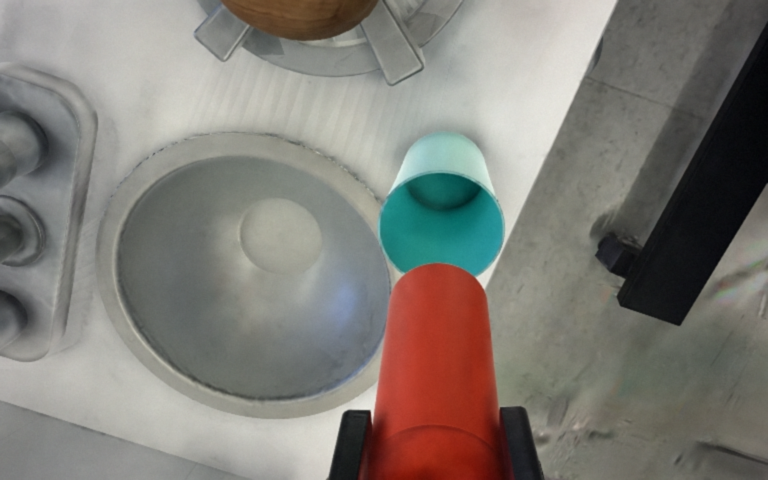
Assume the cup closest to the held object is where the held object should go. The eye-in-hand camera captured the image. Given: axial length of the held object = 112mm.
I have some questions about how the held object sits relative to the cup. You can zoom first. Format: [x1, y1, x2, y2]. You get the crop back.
[270, 60, 680, 470]
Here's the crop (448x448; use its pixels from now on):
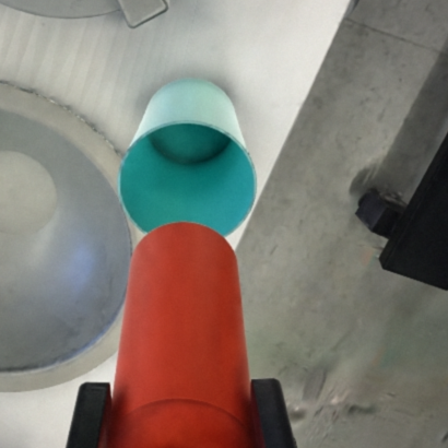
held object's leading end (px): [183, 266]
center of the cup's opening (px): [186, 186]
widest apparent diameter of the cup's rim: 134 px
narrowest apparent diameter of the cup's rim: 121 px
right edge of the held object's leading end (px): [237, 269]
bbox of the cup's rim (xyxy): [120, 123, 254, 245]
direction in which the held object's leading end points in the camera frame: [0.07, -0.45, 0.89]
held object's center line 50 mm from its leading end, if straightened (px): [178, 361]
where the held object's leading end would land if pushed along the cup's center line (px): [186, 220]
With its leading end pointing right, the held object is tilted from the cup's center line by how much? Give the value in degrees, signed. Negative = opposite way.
-1
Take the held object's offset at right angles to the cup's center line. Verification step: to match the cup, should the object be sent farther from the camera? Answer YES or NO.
NO
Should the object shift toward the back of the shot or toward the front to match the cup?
Toward the front
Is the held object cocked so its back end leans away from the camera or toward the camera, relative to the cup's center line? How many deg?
away, 2°
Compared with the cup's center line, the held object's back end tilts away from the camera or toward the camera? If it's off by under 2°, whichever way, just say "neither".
neither
